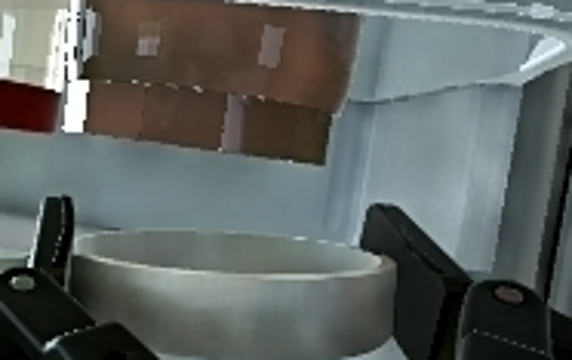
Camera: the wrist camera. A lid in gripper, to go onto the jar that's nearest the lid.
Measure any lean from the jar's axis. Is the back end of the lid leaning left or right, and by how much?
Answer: Right, 7°

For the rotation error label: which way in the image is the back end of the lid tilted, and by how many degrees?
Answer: Right, 7°

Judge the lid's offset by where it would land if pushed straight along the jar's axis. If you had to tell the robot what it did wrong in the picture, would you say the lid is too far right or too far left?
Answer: I'd say it's too far right.

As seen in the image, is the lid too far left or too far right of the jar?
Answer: Too far right
